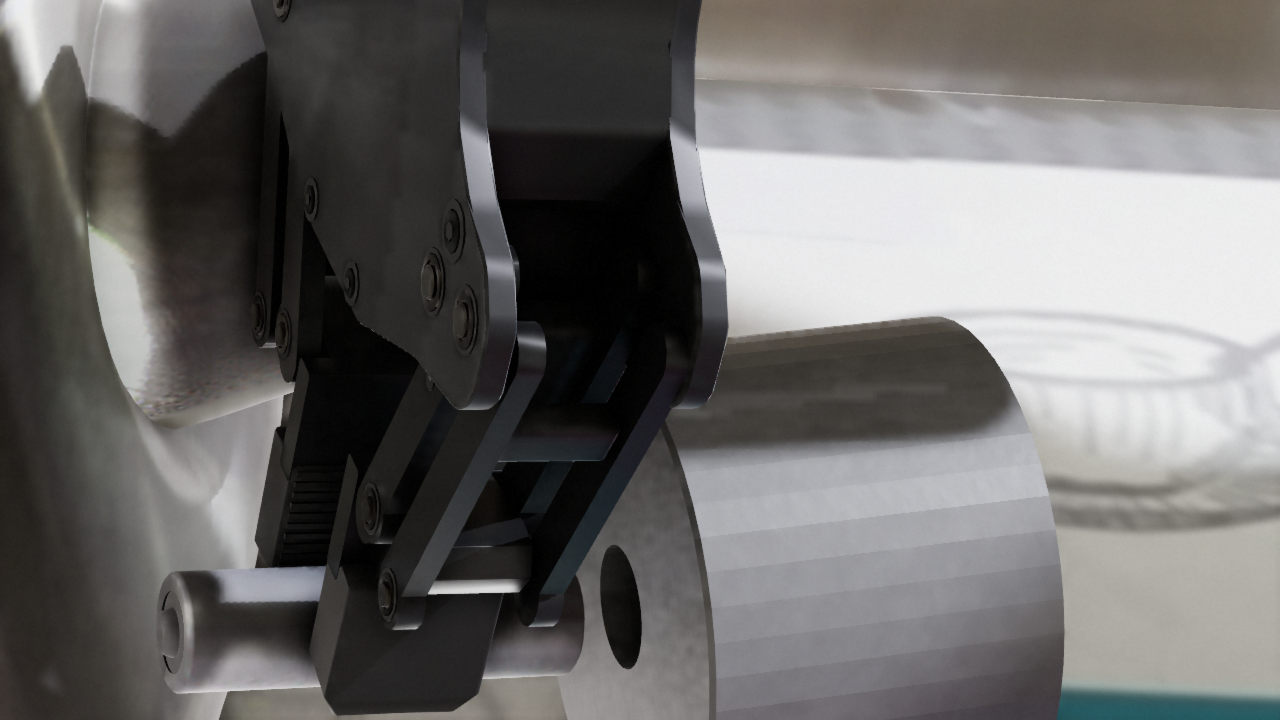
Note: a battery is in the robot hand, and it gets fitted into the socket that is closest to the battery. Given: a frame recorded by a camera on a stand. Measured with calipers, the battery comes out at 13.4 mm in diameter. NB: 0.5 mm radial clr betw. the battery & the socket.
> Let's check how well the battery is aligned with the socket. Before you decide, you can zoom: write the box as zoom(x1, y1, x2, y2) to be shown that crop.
zoom(70, 70, 720, 720)
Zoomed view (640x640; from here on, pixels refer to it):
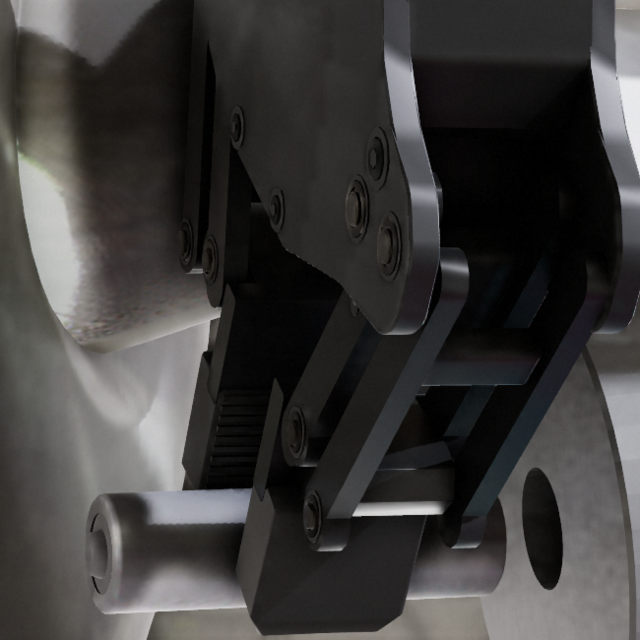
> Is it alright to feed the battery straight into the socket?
No. Tilt the battery's rear end 4° down in the image and 5° away from the camera, pivoting on its leading end. Then slide it straight in.
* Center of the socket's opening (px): (542, 528)
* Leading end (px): (487, 537)
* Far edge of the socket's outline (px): (523, 531)
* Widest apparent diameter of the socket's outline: 124 px
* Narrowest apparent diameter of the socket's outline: 38 px
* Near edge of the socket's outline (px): (561, 526)
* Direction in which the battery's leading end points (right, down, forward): [0.92, -0.01, 0.39]
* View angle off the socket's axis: 72°
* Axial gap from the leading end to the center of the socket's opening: 7 mm
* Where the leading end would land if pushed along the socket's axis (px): (543, 530)
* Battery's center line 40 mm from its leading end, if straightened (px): (152, 580)
